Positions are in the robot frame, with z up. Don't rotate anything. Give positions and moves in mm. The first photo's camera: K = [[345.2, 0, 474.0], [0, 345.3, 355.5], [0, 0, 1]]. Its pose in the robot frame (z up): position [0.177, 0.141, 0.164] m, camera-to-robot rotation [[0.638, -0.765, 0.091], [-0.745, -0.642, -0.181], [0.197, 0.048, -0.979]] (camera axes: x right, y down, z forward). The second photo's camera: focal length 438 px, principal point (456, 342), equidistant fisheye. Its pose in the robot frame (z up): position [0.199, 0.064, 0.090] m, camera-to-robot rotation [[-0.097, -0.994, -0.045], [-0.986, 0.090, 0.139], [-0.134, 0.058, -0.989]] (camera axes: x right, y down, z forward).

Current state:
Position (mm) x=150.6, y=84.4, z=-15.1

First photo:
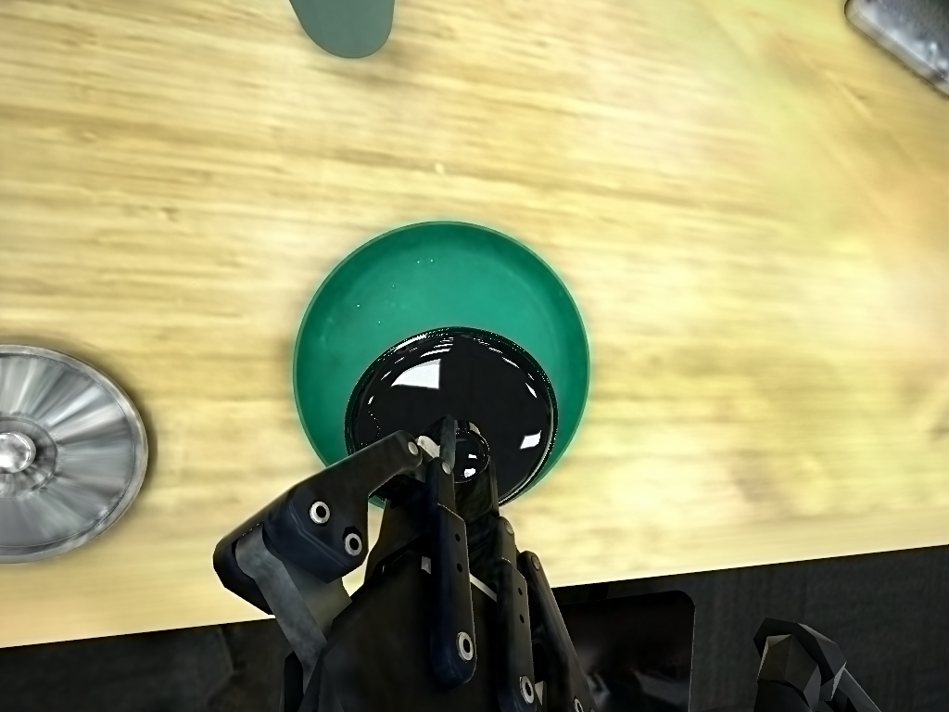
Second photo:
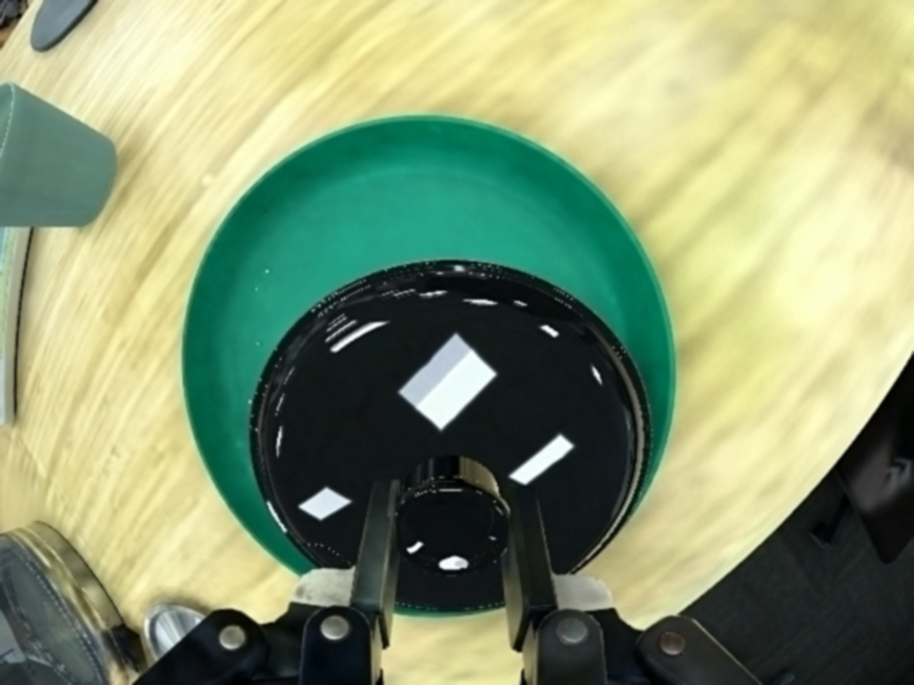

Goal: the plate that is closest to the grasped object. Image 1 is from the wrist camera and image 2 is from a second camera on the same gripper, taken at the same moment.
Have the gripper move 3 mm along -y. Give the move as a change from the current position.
x=0.0, y=-3.0, z=0.0
